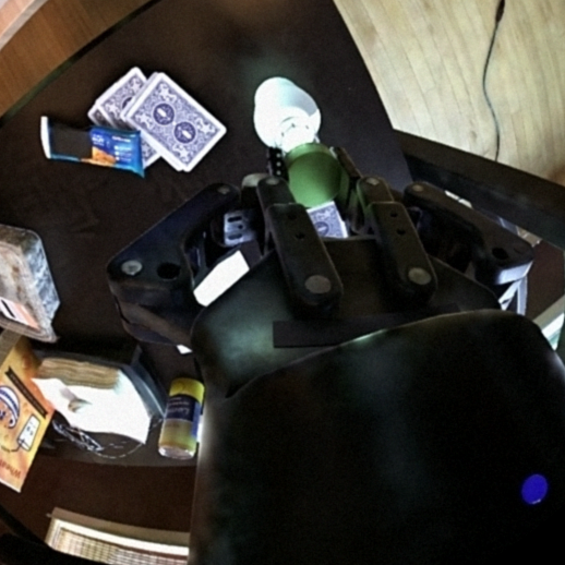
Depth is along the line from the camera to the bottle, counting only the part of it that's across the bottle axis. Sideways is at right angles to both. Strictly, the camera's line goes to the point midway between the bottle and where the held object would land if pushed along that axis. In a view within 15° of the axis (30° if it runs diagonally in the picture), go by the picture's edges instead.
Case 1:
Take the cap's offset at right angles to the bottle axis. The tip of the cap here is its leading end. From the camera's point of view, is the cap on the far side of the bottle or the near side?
The far side
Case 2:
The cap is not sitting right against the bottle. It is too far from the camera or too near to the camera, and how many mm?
Too far from the camera, by 4.2 mm.
